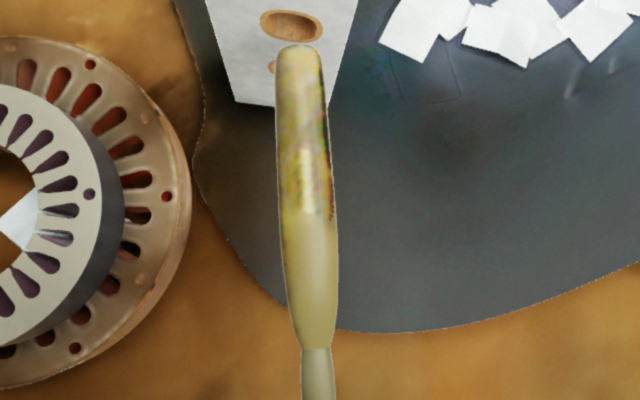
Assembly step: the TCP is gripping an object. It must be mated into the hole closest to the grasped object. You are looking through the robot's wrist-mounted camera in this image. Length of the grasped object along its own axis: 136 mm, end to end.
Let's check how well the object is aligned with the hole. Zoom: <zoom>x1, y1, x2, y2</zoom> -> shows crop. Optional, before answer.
<zoom>140, 0, 420, 280</zoom>
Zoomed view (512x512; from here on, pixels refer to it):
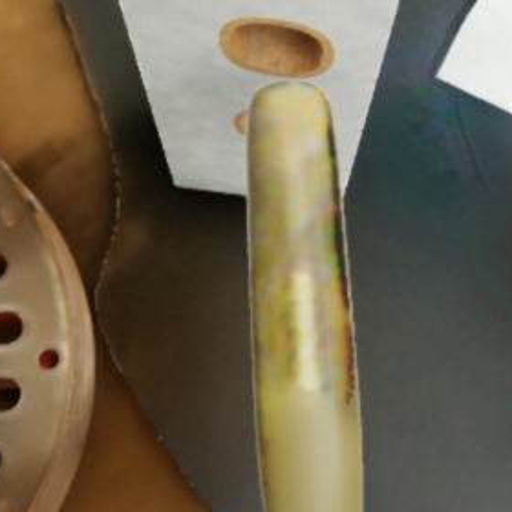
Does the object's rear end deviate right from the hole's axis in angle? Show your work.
Leading end at x=288, y=93
50 mm back along its center line: x=308, y=455
If it were straight, that would be at x=245, y=453
The difference has a component of 63.1 px right
At about 7.75 px/mm, that's 63.1 / 7.75 = 8.1 mm
Its rear end leans asin(8.1 / 50) = 9° that way, so its leading end points left
Answer: yes
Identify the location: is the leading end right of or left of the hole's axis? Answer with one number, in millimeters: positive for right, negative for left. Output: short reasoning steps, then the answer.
Leading end at x=288, y=93, hole at x=276, y=49
Gap along the axis ≈ 8.9 mm
Pushed straight in, it lands at x=295, y=35
Its miss has a component of 16.6 px right
Scale that way ≈ 7.02 px/mm
Offset = 16.6 / 7.02 = 2.4 mm
Answer: +2.4
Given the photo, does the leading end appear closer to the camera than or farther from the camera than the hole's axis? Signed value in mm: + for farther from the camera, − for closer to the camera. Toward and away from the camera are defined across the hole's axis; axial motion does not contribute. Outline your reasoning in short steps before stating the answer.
Leading end at x=288, y=93, hole at x=276, y=49
Gap along the axis ≈ 8.9 mm
Pushed straight in, it lands at x=295, y=35
Its miss has a component of 17.6 px closer to the camera
Scale that way ≈ 3.97 px/mm
Offset = 17.6 / 3.97 = 4.4 mm
Answer: -4.4
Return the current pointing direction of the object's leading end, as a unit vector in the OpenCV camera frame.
[-0.06, -0.99, 0.14]
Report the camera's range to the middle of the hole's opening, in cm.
11.9 cm
